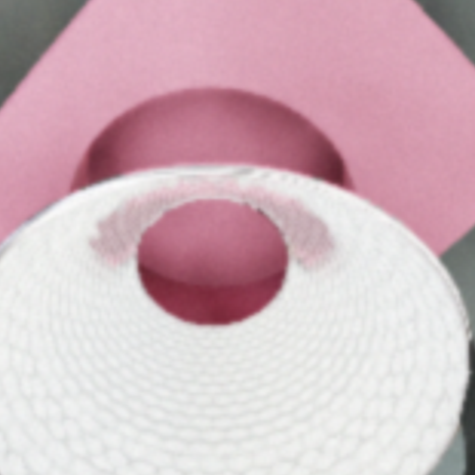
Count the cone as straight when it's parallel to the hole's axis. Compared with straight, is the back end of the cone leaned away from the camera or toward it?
Toward the camera

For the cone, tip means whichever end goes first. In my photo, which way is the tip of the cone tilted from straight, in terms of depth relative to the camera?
Away from the camera

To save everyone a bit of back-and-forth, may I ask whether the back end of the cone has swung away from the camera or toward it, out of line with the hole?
Toward

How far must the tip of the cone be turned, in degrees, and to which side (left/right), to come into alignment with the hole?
1.6 degrees, right

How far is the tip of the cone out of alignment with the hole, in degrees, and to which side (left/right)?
1.6 degrees, left

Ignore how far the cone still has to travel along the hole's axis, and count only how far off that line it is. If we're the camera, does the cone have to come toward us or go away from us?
toward us

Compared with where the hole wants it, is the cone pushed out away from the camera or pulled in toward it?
Pushed out
